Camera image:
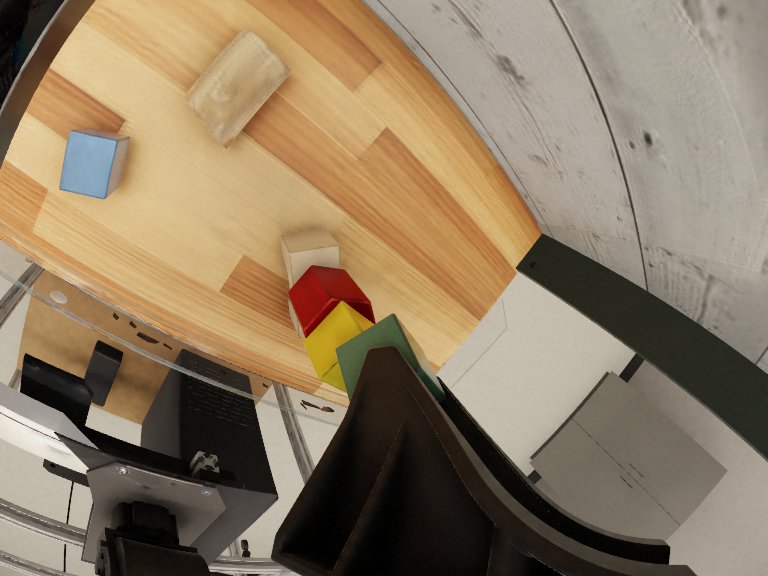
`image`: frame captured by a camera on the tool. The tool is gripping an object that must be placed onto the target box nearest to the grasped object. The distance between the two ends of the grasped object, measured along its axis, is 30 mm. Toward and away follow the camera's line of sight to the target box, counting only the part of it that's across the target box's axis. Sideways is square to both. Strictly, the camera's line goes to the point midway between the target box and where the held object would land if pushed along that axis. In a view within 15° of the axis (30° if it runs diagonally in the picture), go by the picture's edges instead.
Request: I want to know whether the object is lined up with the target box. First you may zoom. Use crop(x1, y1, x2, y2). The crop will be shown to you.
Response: crop(260, 220, 460, 420)
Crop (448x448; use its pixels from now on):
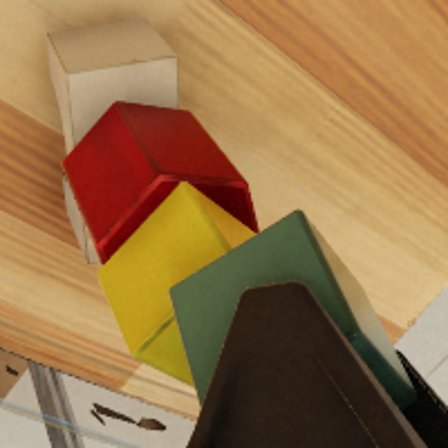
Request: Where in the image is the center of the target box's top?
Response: (228, 335)
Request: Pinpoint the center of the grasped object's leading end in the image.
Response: (268, 287)
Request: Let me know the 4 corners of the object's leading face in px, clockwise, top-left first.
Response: (164, 287), (299, 204), (362, 285), (243, 356)
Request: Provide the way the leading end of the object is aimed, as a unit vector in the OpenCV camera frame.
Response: [-0.29, -0.58, 0.76]
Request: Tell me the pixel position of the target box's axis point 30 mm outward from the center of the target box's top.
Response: (292, 440)
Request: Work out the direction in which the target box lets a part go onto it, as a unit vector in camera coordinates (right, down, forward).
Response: [-0.42, -0.46, 0.78]
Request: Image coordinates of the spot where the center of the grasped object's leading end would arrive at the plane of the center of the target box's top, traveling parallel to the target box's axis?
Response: (259, 273)
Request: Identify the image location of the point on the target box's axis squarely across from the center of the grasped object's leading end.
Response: (237, 349)
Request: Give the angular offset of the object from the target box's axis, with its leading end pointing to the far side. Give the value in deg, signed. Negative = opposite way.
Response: -4
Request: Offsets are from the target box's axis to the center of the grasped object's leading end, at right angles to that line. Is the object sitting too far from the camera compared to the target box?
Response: No
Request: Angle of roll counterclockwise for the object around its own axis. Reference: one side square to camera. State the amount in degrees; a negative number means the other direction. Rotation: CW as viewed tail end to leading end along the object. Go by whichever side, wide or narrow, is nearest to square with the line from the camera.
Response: 15
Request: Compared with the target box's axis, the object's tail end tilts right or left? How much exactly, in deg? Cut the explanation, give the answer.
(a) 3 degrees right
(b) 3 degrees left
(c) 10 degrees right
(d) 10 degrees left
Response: d
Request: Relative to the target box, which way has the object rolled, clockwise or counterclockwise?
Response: clockwise
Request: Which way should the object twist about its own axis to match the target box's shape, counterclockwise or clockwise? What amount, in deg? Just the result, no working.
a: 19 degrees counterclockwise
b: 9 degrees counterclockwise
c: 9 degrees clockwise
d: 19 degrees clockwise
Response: b
